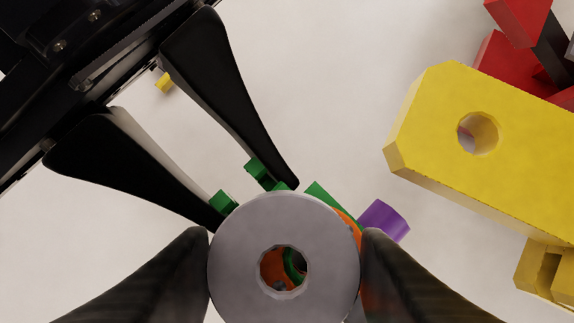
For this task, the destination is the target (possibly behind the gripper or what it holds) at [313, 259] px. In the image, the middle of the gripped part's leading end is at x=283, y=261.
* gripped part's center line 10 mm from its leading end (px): x=283, y=271
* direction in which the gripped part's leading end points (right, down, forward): [0.01, -0.03, 1.00]
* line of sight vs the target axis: 6.9°
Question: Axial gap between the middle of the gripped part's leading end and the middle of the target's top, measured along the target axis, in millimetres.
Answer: Can't tell exactly when looking along the axis: probably 0 to 13 mm. A look from the side would help.
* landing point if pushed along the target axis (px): x=284, y=258
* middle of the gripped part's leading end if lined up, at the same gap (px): x=315, y=262
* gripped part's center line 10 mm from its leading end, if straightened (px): x=283, y=264
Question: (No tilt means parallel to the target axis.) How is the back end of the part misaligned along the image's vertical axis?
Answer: Tilted down
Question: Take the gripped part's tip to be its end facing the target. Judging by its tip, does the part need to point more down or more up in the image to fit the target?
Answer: down
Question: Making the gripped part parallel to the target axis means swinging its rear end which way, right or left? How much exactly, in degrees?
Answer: right, 0.7°
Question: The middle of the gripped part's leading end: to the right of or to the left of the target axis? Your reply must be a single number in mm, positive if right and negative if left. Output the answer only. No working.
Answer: -10.4
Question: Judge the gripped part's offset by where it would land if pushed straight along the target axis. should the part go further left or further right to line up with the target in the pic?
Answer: further right
